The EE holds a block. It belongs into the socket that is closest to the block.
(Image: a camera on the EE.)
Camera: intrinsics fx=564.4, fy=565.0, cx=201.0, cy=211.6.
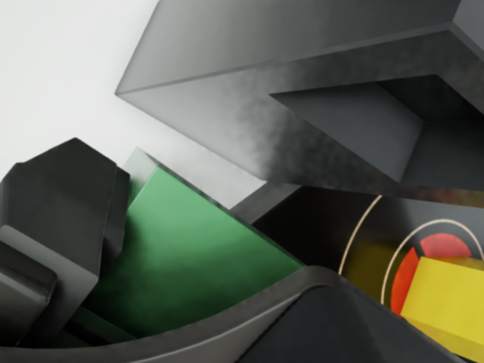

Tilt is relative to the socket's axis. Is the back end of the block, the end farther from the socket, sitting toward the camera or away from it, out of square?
Away from it
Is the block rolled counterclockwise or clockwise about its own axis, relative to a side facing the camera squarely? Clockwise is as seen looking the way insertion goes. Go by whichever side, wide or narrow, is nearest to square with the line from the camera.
Clockwise
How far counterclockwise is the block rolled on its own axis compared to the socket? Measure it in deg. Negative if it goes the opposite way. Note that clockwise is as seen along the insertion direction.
12
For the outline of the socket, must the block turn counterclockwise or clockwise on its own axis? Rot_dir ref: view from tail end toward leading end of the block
Clockwise
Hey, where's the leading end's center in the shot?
x=228, y=211
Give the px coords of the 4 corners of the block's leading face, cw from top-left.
x=136, y=145, x=274, y=241, x=346, y=295, x=157, y=165
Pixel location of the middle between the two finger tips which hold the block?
x=178, y=267
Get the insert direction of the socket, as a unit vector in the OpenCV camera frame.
[0.41, -0.91, 0.09]
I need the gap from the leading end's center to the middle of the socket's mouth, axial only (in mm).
24.4
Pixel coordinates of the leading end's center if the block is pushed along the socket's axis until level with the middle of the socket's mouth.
x=281, y=94
